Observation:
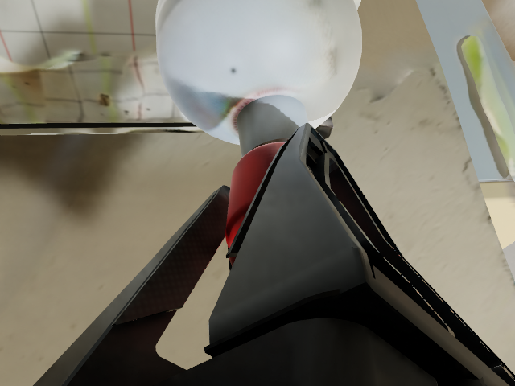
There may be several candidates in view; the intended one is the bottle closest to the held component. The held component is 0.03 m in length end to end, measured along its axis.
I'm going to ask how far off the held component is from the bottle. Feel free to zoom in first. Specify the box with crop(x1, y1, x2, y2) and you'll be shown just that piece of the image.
crop(190, 110, 350, 270)
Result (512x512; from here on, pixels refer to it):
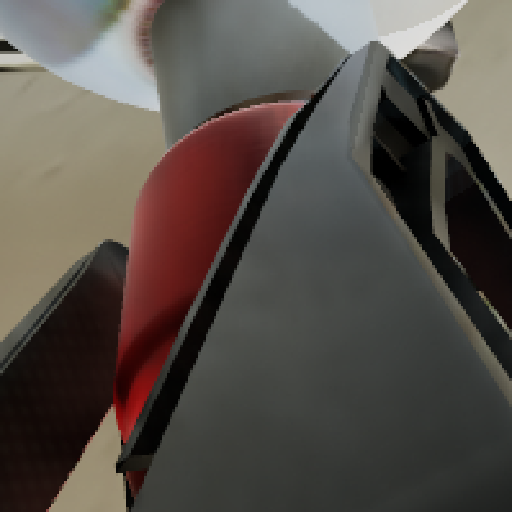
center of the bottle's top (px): (286, 160)
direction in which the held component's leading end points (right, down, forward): [0.03, -0.67, 0.74]
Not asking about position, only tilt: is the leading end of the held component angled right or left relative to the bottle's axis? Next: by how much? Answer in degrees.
6° right
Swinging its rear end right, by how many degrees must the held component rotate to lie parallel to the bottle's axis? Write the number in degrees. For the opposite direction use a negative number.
6
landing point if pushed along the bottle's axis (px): (274, 119)
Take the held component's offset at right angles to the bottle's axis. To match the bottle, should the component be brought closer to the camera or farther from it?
Farther
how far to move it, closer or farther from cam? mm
farther, 7.2 mm
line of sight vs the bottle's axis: 58°
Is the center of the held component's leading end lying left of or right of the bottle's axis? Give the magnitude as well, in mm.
0.3 mm left
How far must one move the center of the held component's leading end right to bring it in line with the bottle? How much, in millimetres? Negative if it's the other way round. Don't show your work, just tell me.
0.3
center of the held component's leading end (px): (294, 224)
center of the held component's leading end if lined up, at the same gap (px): (305, 263)
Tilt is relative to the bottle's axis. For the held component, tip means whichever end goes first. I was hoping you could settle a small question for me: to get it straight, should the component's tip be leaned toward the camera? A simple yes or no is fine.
Yes
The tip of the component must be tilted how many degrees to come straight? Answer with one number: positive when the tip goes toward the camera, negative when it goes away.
+20°
